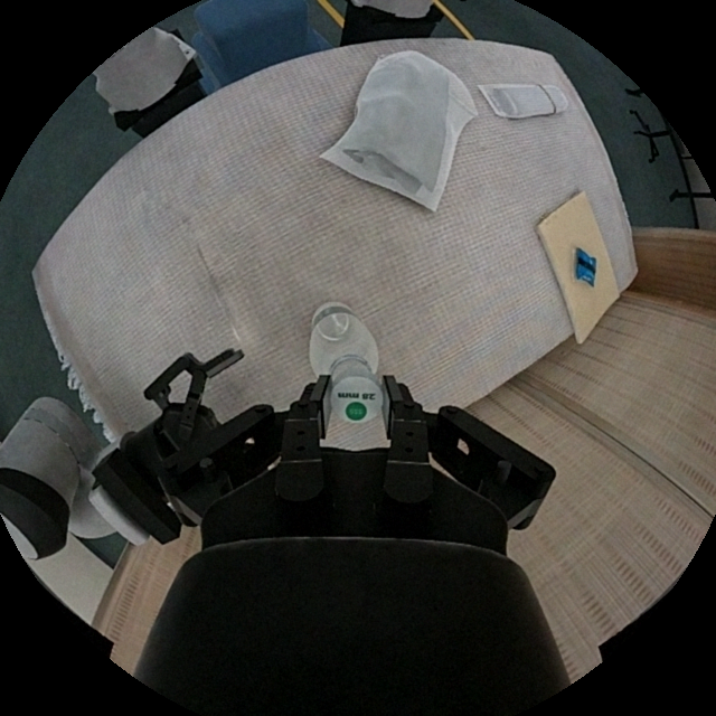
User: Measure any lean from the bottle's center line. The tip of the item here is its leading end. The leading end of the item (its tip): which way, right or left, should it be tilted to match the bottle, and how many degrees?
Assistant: Left, 8°
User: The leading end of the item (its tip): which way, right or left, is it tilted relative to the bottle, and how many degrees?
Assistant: Right, 8°
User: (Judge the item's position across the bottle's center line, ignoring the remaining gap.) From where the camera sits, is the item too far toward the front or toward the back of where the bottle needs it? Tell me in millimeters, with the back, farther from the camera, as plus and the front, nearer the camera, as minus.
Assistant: -2.2 mm
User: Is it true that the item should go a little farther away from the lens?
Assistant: Yes
